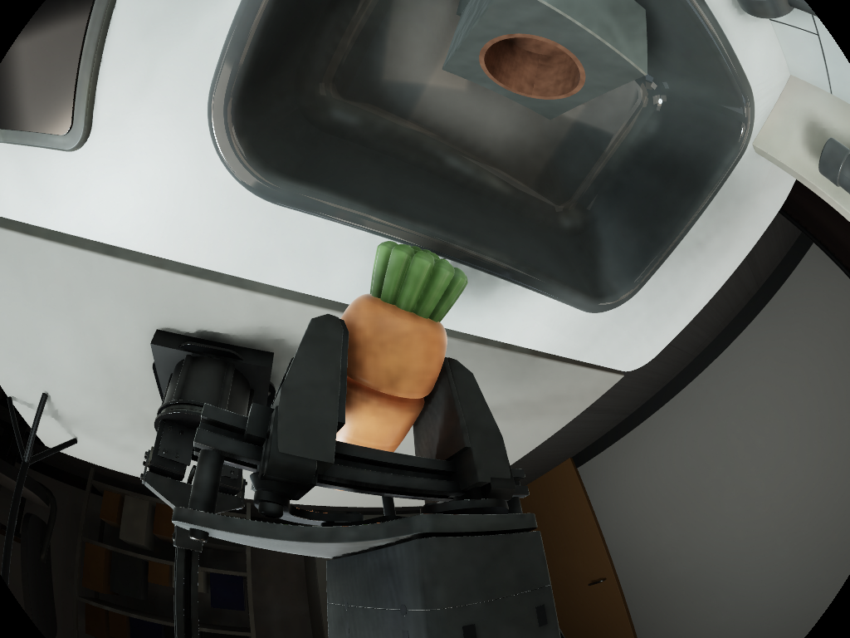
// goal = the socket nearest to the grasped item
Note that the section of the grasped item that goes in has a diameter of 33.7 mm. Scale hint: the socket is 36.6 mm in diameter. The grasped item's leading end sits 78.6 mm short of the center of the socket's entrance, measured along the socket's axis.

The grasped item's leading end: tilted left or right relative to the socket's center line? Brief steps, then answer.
Leading end at (428, 250)
50 mm back along its center line: (371, 389)
If it were straight, that would be at (390, 393)
The difference has a component of 19.1 px left
At about 2.91 px/mm, that's 19.1 / 2.91 = 6.6 mm
Its back end leans asin(6.6 / 50) = 8° that way, so its leading end points right
So: right

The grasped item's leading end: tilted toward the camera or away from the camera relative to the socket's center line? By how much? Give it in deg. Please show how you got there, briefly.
If it were straight, the grasped item would be seen about 85° from end-on
It's seen about 83° from end-on
Its back end leans 85 - 83 = 2° toward the camera, so its leading end points away from the camera
So: away, 2 degrees

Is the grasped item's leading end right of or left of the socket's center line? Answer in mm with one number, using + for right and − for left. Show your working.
Leading end at (428, 250), socket at (531, 69)
Gap along the axis ≈ 78.6 mm
Pushed straight in, it lands at (483, 57)
Its miss has a component of 50.2 px left
Scale that way ≈ 2.69 px/mm
Offset = 50.2 / 2.69 = 18.7 mm
So: -18.7

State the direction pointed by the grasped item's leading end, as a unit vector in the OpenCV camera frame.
[0.39, -0.92, -0.07]

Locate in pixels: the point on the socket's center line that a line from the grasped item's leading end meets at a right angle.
(484, 265)
